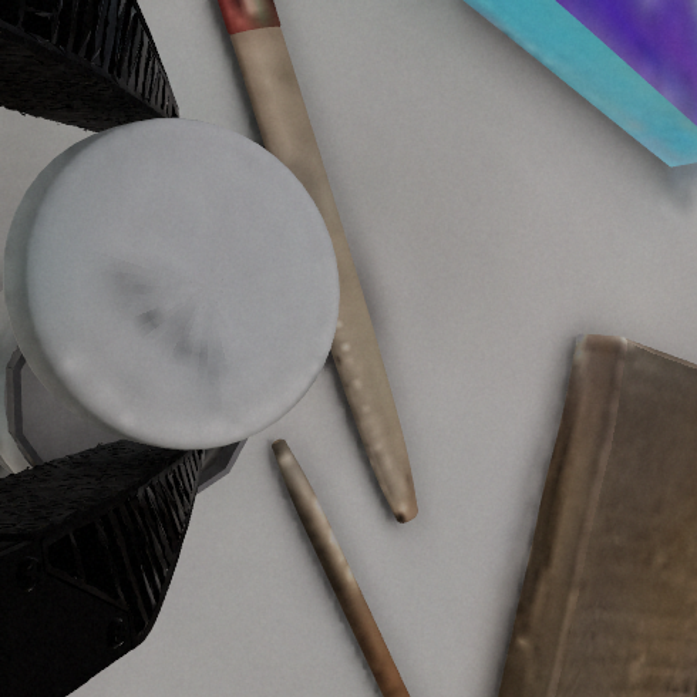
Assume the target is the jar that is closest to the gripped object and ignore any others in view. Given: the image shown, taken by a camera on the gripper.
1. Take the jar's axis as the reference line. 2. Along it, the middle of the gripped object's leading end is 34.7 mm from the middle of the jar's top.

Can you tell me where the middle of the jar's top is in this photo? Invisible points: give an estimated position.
(145,397)
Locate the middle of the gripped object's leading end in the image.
(177,288)
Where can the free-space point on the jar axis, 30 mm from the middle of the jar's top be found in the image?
(194,411)
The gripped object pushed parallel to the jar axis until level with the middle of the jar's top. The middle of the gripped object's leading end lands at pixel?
(122,288)
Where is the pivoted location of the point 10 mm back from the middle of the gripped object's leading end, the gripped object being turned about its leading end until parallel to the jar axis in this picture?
(197,288)
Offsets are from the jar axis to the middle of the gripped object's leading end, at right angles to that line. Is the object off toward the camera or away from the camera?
toward the camera
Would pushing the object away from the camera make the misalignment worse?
No
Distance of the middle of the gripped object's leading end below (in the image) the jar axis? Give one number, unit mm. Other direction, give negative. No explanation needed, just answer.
-23.0
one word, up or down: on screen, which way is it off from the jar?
up
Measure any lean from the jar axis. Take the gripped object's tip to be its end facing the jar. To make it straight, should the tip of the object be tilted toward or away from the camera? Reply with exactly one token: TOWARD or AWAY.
AWAY
